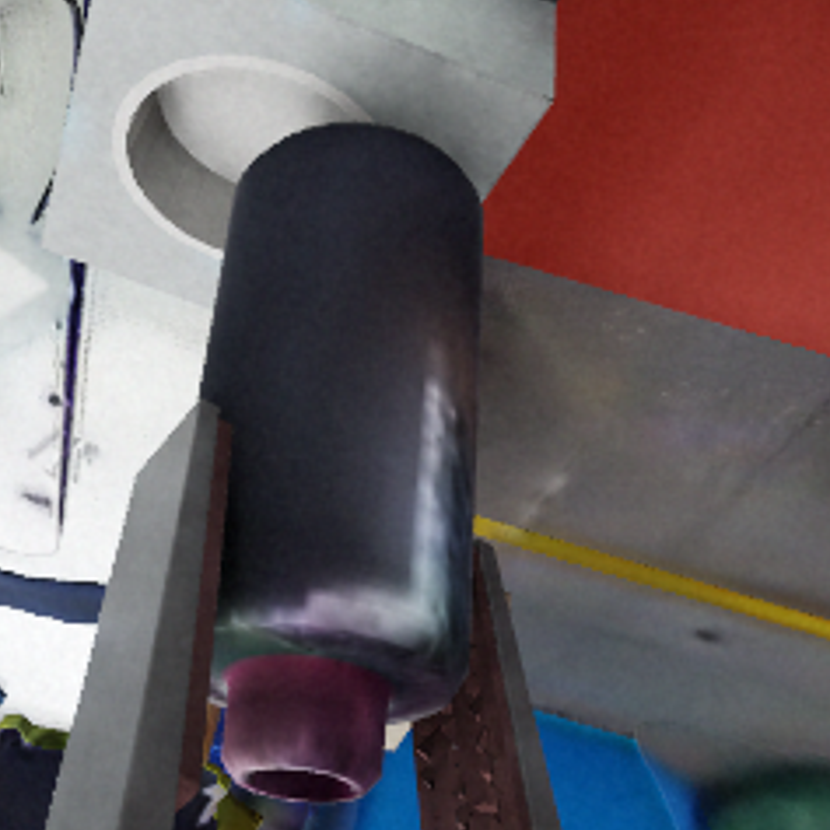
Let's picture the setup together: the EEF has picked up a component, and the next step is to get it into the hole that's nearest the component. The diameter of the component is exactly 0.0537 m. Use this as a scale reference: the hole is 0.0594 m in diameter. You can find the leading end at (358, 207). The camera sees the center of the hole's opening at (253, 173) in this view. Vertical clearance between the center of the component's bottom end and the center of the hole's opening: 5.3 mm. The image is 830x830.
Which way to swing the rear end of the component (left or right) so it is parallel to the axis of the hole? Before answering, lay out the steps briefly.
Leading end at (358, 207)
50 mm back along its center line: (338, 410)
If it were straight, that would be at (314, 404)
The difference has a component of 25.1 px right
At about 5.59 px/mm, that's 25.1 / 5.59 = 4.5 mm
Its rear end leans asin(4.5 / 50) = 5° that way, so its leading end points left
=> left
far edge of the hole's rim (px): (234, 256)
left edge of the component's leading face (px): (242, 182)
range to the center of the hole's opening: 21.6 cm
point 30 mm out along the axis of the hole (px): (218, 275)
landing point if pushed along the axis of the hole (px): (361, 190)
